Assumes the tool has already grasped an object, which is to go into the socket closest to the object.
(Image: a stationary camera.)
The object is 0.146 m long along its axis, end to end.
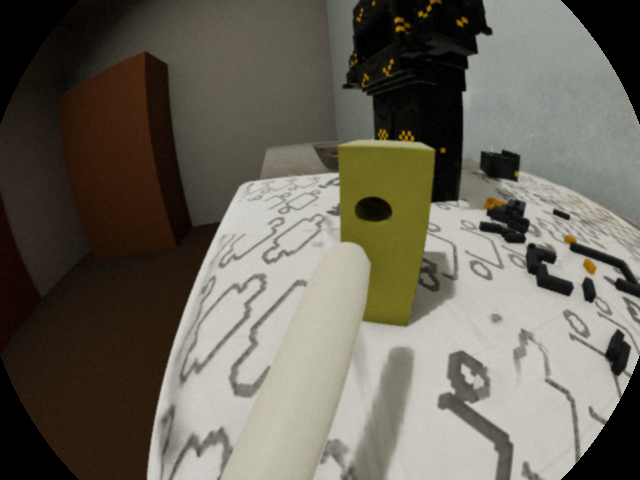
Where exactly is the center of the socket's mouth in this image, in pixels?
(373, 211)

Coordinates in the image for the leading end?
(349, 250)

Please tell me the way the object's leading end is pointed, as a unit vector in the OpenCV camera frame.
[0.29, -0.63, 0.72]

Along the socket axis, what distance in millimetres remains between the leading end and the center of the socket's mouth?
32.6 mm

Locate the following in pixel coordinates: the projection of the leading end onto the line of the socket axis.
(357, 257)

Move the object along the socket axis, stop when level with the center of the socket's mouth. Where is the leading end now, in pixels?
(367, 206)

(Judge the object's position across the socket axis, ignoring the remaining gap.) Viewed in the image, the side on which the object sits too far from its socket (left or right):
Left

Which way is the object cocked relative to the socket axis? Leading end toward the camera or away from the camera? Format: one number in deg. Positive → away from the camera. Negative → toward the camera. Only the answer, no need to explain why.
-13

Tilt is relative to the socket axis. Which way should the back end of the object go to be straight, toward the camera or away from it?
Toward the camera, by 13°.
